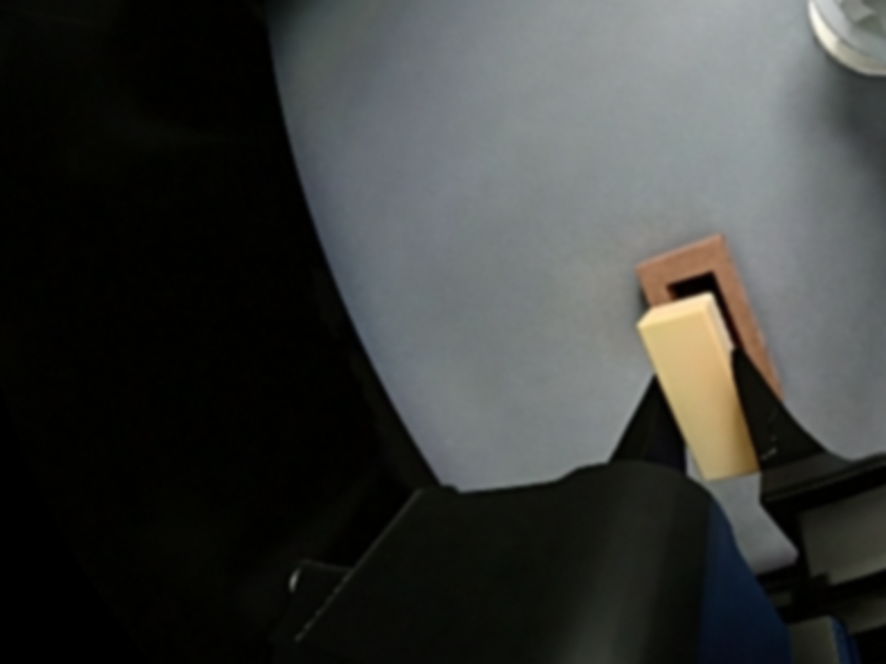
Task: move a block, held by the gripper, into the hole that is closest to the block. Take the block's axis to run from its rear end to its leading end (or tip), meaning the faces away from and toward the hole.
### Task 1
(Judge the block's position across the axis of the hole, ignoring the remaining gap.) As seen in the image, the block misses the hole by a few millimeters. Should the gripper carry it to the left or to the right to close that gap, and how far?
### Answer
To the left, 4.8 mm
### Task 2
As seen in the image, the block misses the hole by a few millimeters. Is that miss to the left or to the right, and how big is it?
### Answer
To the right, 4.8 mm
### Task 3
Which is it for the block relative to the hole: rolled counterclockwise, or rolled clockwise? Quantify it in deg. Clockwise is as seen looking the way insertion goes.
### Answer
1° clockwise
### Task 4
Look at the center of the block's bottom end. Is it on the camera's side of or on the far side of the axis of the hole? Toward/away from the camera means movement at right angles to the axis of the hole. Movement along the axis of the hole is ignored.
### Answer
Camera's side
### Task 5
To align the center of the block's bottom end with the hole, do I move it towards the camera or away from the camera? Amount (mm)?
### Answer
12.7 mm away
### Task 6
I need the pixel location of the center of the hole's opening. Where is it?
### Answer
(712, 333)
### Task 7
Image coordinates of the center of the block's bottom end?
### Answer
(712, 377)
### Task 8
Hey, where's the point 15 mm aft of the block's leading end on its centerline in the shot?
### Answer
(708, 394)
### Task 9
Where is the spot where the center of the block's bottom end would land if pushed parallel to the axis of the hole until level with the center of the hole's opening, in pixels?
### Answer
(727, 313)
